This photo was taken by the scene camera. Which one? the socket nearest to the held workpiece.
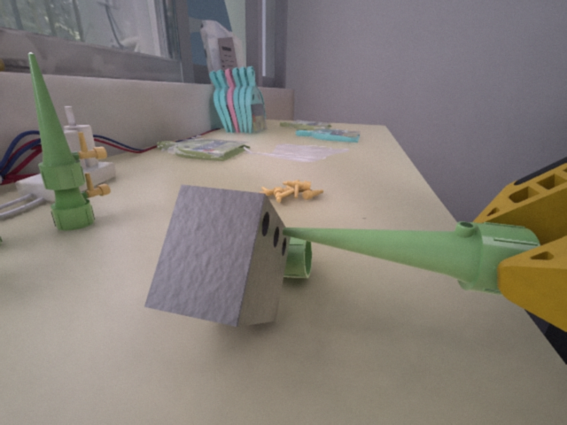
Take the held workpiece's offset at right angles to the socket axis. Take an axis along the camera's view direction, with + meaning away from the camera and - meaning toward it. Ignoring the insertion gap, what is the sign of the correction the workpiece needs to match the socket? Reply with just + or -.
-

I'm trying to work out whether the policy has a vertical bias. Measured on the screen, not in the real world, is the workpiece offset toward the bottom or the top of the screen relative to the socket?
Top

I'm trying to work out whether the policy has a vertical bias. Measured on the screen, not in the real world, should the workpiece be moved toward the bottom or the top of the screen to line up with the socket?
Bottom

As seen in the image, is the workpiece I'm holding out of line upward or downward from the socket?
upward
